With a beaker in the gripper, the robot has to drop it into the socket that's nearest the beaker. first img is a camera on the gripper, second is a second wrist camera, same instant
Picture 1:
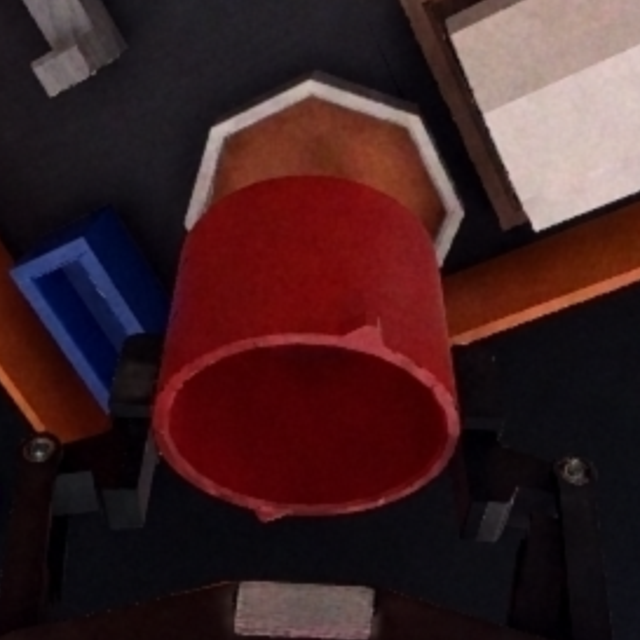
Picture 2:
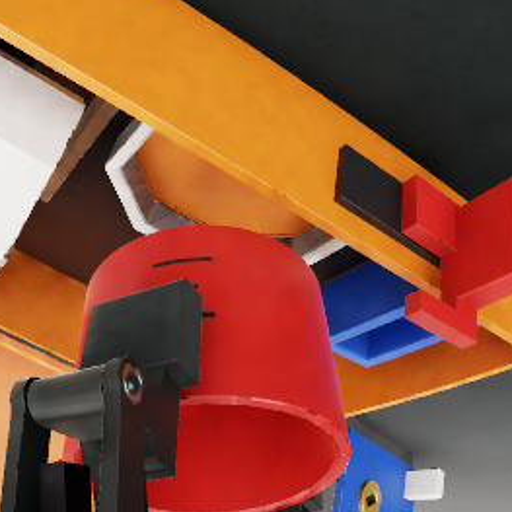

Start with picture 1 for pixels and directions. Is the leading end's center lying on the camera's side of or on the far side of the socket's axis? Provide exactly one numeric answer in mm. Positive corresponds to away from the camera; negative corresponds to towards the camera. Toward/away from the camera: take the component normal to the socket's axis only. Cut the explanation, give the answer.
-0.5
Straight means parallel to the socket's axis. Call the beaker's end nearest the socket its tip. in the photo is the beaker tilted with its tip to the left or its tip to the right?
left
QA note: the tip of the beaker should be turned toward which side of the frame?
Right
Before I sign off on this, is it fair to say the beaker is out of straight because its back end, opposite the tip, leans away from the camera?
Yes
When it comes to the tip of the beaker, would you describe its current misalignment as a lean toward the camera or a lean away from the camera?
Toward
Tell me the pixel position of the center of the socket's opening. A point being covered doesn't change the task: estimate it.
(320, 220)
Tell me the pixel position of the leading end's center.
(308, 275)
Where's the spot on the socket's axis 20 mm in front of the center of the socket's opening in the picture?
(313, 253)
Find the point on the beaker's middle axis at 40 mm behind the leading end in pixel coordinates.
(305, 427)
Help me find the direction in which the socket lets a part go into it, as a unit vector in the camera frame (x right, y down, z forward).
[0.12, -0.43, 0.90]
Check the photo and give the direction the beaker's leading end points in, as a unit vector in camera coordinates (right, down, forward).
[0.03, -0.69, 0.72]
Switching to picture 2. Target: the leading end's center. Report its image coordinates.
(203, 311)
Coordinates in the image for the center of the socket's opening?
(232, 204)
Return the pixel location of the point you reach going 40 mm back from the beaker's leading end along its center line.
(206, 462)
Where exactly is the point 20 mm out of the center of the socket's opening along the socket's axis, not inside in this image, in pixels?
(216, 266)
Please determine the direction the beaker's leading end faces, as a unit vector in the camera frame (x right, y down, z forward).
[-0.02, -0.59, 0.80]
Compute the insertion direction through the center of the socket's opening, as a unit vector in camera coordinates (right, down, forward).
[0.22, -0.74, 0.63]
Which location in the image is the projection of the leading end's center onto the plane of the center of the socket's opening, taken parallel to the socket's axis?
(230, 204)
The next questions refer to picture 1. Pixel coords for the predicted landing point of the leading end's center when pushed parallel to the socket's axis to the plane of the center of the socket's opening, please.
(320, 218)
